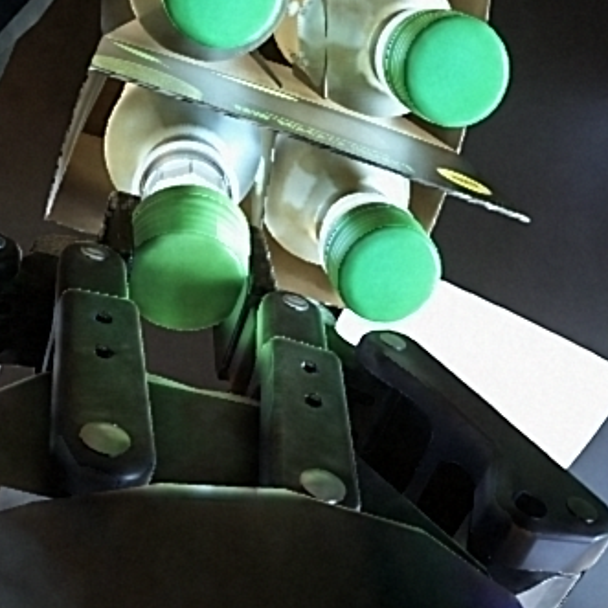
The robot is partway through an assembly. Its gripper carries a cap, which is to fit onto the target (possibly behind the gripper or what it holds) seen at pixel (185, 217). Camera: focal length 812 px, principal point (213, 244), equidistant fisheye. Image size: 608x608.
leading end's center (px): (188, 235)
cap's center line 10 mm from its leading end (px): (185, 263)
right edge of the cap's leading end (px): (248, 235)
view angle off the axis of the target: 18°
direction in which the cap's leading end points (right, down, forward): [0.02, -0.57, 0.82]
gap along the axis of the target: 8 mm
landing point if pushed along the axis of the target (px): (187, 224)
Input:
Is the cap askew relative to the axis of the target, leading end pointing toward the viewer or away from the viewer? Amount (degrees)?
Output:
15° toward
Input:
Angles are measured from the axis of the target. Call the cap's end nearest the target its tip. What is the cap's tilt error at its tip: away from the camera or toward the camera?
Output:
The tip is off by 15° toward the camera.
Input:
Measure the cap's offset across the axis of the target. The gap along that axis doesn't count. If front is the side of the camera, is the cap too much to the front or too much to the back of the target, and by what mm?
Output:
Too much to the back, 1 mm.
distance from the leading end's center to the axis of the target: 2 mm
